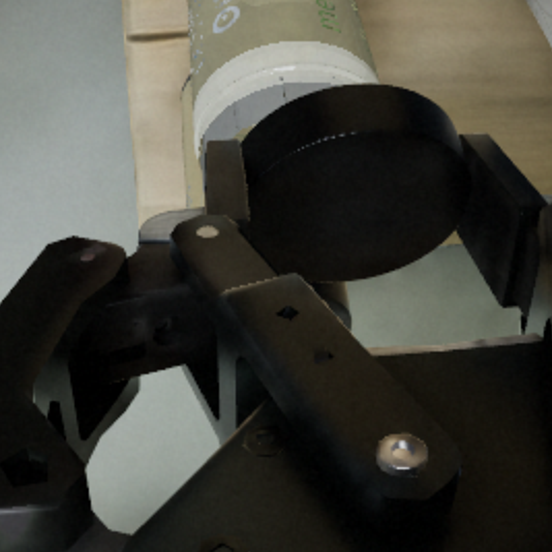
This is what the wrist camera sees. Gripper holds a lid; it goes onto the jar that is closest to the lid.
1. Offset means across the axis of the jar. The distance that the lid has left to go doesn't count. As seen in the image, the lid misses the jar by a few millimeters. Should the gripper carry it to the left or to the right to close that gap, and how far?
To the left, 11 mm
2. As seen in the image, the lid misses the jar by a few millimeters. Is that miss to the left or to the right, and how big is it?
To the right, 11 mm
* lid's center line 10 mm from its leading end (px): [354, 204]
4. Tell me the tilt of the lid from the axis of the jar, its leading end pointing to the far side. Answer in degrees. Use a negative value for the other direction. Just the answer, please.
1
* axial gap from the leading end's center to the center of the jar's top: 6 mm
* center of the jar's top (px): [299, 175]
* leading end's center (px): [346, 169]
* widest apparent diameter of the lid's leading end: 232 px
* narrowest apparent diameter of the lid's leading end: 151 px
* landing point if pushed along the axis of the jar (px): [341, 149]
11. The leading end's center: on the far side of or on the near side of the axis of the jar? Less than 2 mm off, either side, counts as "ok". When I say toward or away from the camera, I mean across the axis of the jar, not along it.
near side
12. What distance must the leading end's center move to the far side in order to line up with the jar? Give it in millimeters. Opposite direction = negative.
6
